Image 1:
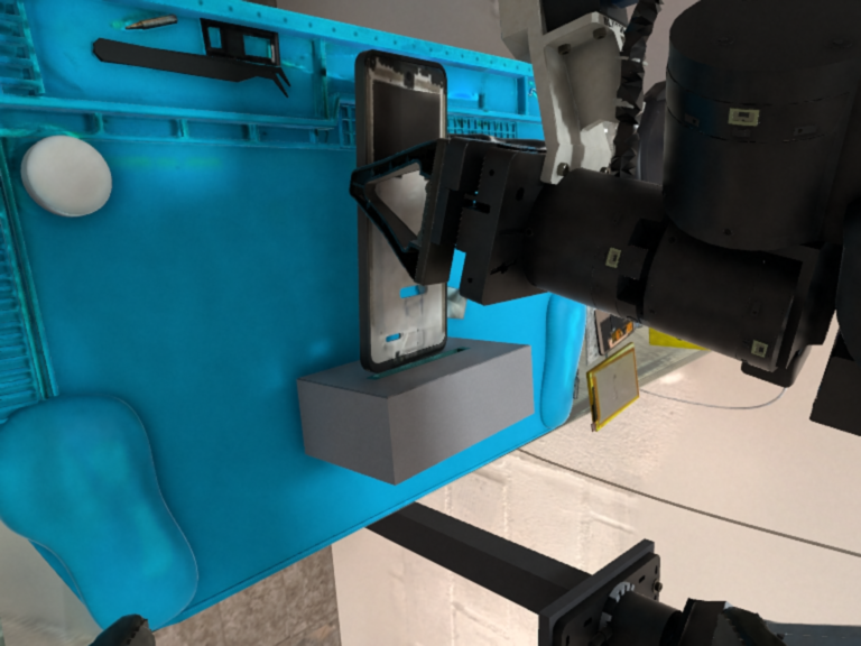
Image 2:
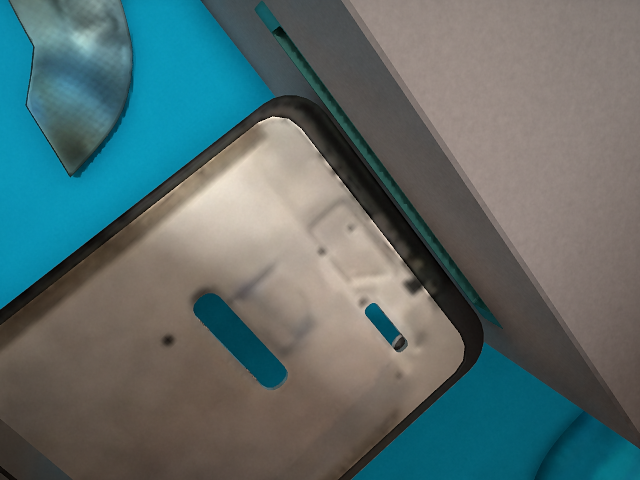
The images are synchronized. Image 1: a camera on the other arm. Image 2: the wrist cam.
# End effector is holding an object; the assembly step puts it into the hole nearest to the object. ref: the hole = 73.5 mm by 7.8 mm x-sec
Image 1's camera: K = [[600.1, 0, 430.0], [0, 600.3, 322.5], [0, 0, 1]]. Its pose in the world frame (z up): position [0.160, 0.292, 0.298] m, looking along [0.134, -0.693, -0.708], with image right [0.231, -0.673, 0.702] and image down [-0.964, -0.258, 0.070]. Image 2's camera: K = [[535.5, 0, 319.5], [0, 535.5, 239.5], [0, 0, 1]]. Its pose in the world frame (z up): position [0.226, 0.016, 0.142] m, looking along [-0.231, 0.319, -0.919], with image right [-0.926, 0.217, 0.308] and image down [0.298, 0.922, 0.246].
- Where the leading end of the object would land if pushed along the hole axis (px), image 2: (406, 214)
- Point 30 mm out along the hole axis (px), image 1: (418, 311)
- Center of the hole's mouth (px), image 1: (422, 361)

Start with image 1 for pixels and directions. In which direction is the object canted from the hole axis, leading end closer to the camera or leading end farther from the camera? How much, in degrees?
1 degree farther

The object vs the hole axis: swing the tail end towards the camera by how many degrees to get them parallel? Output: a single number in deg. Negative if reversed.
-1

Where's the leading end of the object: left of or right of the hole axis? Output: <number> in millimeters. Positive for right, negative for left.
-9.0

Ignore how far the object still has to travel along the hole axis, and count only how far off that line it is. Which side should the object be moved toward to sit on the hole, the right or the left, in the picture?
right
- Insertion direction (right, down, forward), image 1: [0.08, 0.98, 0.17]

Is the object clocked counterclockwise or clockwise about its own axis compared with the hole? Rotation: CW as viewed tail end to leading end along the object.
Counterclockwise
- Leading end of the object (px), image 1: (407, 361)
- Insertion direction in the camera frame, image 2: [0.75, -0.66, 0.07]

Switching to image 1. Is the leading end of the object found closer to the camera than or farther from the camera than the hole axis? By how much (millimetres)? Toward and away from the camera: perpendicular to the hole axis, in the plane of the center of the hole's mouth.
3.5 mm closer

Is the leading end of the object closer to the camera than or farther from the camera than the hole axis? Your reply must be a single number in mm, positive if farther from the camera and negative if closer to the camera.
-3.5
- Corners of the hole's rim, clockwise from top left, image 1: (371, 376), (457, 348), (466, 349), (381, 377)
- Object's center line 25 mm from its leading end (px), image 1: (406, 319)
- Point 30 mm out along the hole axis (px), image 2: (278, 284)
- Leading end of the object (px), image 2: (400, 219)
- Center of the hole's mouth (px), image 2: (390, 185)
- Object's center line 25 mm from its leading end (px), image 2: (313, 296)
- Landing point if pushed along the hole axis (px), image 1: (407, 364)

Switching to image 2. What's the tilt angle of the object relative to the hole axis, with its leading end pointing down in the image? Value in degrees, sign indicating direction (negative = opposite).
0
